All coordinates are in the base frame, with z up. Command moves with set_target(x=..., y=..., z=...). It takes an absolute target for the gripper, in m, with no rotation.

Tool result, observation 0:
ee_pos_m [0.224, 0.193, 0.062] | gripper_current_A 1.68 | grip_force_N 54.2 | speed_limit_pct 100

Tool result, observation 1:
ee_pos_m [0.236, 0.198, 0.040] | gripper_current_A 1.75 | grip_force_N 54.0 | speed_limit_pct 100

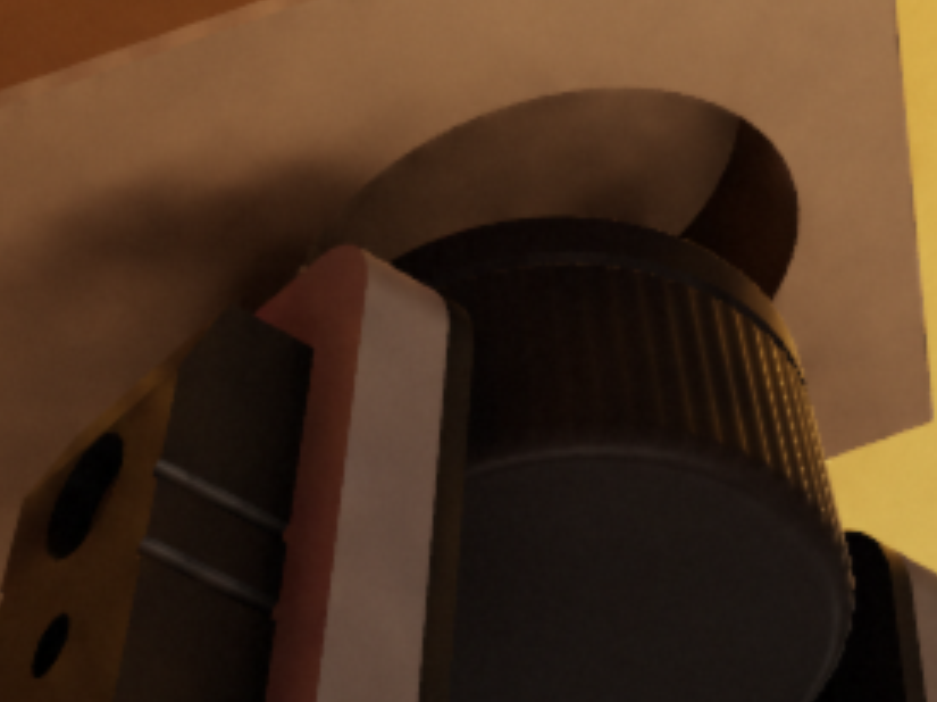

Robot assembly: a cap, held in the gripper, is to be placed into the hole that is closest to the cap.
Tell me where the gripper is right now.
[0.236, 0.198, 0.040]
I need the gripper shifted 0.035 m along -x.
set_target(x=0.201, y=0.198, z=0.040)
